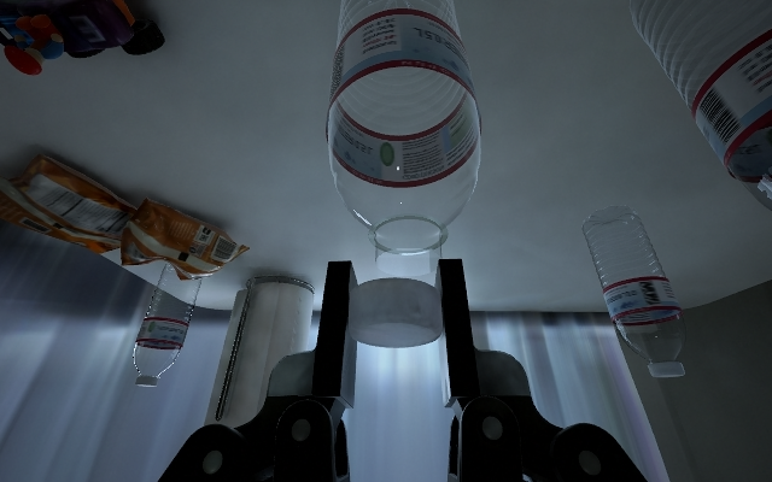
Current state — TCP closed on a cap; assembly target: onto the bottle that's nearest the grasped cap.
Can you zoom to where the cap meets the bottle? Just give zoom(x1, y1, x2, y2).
zoom(330, 210, 490, 370)
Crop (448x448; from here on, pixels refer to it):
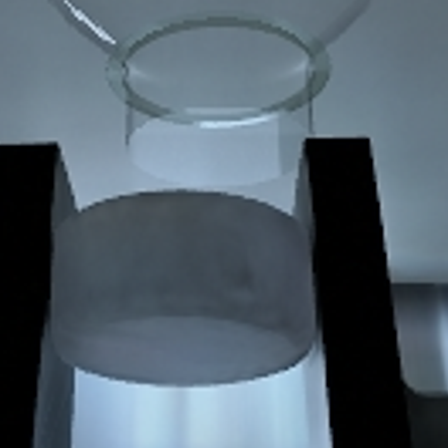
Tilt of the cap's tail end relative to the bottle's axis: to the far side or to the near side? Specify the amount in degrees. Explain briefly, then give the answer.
If it were straight, the cap would be seen about 71° from end-on
It's seen about 67° from end-on
Its tail end leans 71 - 67 = 4° to the near side, so its leading end points to the far side
Final answer: Near side, 4 degrees
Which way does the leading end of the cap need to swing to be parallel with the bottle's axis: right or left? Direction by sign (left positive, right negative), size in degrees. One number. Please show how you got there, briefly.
Leading end at (181, 247)
10 mm back along its center line: (180, 337)
If it were straight, that would be at (181, 339)
The difference has a component of 0.2 px left
At about 9.77 px/mm, that's 0.2 / 9.77 = 0.0 mm
Its tail end leans asin(0.0 / 10) = 0° that way
Final answer: 0
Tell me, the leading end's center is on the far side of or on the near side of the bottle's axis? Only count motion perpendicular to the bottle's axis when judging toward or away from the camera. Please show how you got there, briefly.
Leading end at (181, 247), bottle at (219, 150)
Gap along the axis ≈ 13.8 mm
Pushed straight on, it lands at (180, 134)
Its miss has a component of 16.5 px to the near side
Scale that way ≈ 3.69 px/mm
Offset = 16.5 / 3.69 = 4.5 mm
Final answer: Near side
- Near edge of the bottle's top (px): (220, 105)
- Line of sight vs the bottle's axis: 65 degrees
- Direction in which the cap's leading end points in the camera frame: [0.02, -0.83, 0.55]
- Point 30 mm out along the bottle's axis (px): (226, 410)
